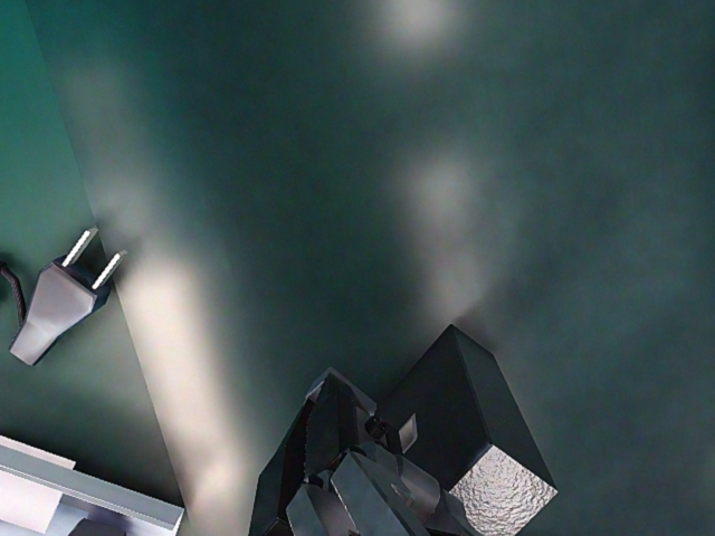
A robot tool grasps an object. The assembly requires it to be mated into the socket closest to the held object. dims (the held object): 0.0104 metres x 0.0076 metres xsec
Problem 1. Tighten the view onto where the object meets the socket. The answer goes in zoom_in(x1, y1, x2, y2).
zoom_in(300, 330, 490, 520)
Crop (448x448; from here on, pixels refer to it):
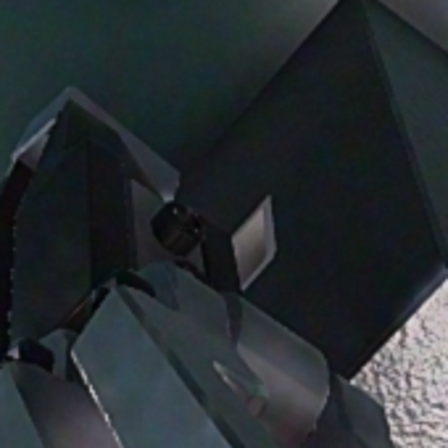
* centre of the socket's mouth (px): (230, 270)
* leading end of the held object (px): (153, 214)
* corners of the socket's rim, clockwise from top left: (262, 208), (267, 257), (196, 336), (195, 283)
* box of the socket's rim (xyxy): [195, 208, 267, 336]
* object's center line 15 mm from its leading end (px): (66, 144)
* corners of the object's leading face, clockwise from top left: (137, 214), (184, 176), (170, 215), (122, 253)
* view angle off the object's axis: 73.8°
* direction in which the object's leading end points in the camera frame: [0.76, 0.64, 0.10]
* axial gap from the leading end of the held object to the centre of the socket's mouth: 13.7 mm
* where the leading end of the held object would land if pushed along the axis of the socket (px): (234, 271)
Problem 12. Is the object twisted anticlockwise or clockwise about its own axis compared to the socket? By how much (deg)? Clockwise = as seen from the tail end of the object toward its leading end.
clockwise, 17.7°
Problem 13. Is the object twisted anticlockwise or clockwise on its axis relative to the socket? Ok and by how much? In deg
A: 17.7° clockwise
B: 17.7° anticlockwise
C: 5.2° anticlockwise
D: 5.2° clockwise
A
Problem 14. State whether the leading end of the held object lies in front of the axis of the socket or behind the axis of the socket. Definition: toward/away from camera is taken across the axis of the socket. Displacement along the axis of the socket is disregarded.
in front
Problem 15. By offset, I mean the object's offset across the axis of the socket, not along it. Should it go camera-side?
No.
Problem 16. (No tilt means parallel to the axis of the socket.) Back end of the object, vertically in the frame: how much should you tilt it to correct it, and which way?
4.0°, down
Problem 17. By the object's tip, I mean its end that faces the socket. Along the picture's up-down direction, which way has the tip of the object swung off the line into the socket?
Downward
